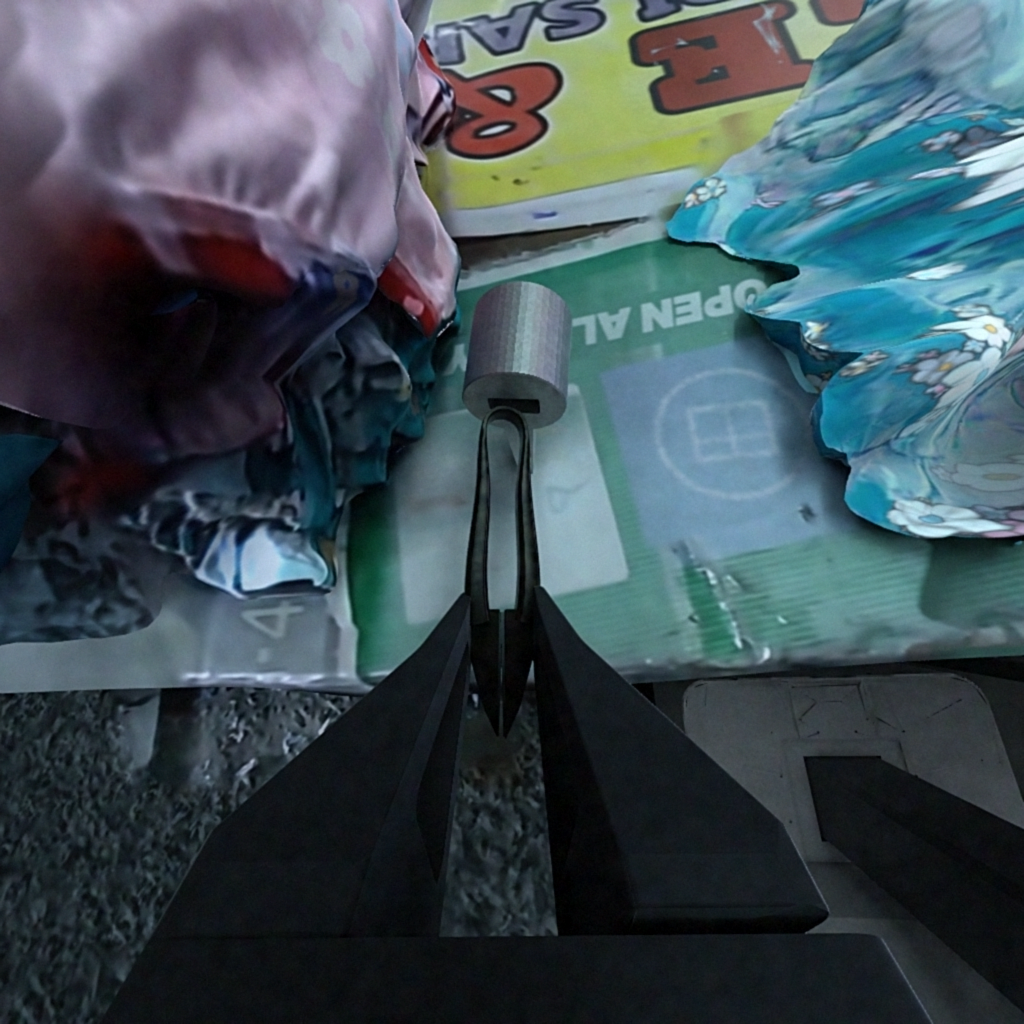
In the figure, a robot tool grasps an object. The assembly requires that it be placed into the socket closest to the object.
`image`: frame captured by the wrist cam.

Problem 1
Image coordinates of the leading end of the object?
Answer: (503, 410)
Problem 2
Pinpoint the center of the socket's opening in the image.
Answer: (514, 406)
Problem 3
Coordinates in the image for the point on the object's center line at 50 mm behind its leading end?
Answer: (503, 548)
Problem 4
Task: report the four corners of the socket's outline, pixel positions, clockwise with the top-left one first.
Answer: (486, 397), (539, 399), (540, 413), (490, 412)
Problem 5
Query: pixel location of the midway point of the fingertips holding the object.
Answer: (502, 603)
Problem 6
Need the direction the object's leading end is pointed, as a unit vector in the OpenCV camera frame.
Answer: [0.00, -0.97, 0.23]
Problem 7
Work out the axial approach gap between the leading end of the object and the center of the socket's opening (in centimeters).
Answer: 0.2 cm
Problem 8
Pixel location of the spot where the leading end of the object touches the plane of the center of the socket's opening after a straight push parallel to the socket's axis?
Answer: (504, 406)
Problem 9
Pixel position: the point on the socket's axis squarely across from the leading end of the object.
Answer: (513, 410)
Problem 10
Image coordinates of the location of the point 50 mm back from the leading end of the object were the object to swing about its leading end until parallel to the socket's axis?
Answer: (488, 548)
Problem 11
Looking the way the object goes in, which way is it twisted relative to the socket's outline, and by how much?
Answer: Clockwise, 17°
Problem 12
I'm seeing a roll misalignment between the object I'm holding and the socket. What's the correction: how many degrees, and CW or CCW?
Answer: 17° CCW
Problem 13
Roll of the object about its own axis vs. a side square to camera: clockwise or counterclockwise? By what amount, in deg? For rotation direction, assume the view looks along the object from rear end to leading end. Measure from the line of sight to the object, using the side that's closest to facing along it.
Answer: Clockwise, 9°
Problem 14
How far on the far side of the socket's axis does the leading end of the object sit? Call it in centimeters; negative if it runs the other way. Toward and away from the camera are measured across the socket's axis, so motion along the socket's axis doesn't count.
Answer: 0.1
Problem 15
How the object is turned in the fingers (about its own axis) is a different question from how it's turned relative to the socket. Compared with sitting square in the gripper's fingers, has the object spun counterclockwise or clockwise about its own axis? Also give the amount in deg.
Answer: Clockwise, 10°
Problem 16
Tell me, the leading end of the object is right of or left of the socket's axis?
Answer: Left
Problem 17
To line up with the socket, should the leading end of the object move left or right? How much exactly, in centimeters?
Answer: Right, 0.4 cm
